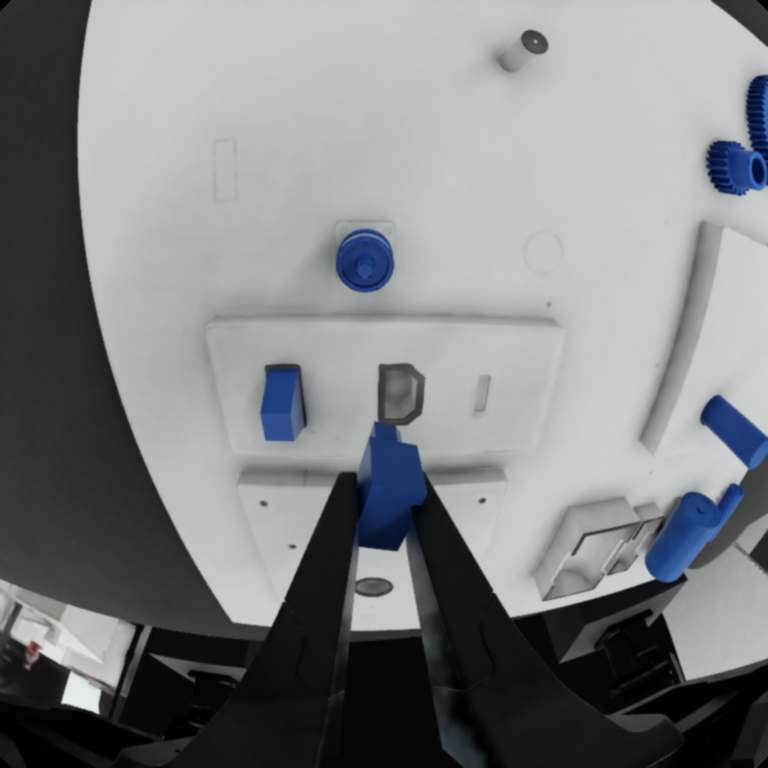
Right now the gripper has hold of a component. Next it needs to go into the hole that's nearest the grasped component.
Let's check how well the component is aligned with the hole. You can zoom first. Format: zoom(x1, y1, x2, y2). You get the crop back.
zoom(240, 320, 510, 590)
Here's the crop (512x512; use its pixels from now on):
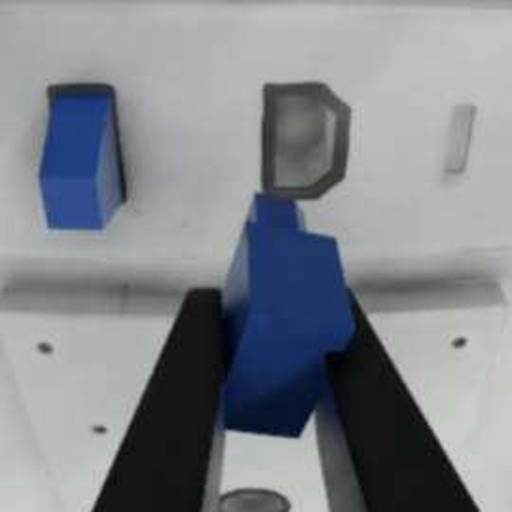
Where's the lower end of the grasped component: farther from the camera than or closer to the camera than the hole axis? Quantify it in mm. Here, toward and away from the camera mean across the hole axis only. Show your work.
Leading end at [265, 242], hole at [305, 144]
Gap along the axis ≈ 21.9 mm
Pushed straight in, it lands at [261, 163]
Its miss has a component of 13.3 px farther from the camera
Scale that way ≈ 4.99 px/mm
Offset = 13.3 / 4.99 = 2.7 mm
Answer: 2.7 mm farther
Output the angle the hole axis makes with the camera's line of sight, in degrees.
31
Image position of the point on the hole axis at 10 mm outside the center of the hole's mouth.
[310, 176]
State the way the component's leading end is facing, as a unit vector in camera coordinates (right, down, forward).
[-0.06, -0.48, 0.88]
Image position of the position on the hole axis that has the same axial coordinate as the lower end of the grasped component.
[317, 221]
